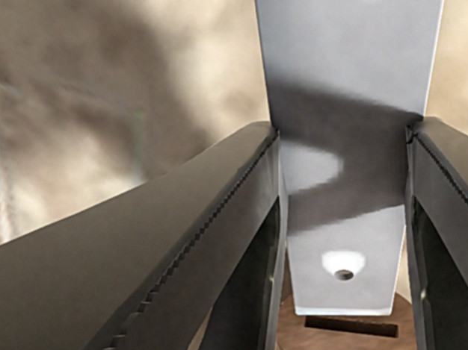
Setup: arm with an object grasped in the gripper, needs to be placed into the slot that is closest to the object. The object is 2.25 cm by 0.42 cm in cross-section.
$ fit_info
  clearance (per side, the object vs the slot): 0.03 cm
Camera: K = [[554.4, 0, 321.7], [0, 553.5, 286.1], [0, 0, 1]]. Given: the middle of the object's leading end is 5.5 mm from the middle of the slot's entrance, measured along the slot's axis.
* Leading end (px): (342, 308)
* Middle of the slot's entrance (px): (351, 325)
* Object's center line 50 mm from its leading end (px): (345, 155)
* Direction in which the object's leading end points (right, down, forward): [0.02, 0.53, 0.85]
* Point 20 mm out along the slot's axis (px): (360, 261)
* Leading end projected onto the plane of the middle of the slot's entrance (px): (340, 324)
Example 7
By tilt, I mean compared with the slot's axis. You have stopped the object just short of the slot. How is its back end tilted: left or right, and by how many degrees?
Left, 3°
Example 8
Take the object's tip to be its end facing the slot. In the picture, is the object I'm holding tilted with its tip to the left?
No
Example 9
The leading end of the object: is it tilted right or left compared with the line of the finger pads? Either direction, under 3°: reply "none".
none
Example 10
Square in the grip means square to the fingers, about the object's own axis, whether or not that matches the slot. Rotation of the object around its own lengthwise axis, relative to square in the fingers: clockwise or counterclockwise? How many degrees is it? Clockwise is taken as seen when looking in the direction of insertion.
0°
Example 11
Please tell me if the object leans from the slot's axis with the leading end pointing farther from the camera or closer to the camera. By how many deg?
Farther, 19°
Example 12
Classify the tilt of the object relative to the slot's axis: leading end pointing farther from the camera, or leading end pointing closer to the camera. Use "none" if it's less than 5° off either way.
Farther
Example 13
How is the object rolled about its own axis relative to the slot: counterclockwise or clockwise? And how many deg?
Counterclockwise, 5°
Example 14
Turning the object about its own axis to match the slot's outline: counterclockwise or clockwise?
Clockwise
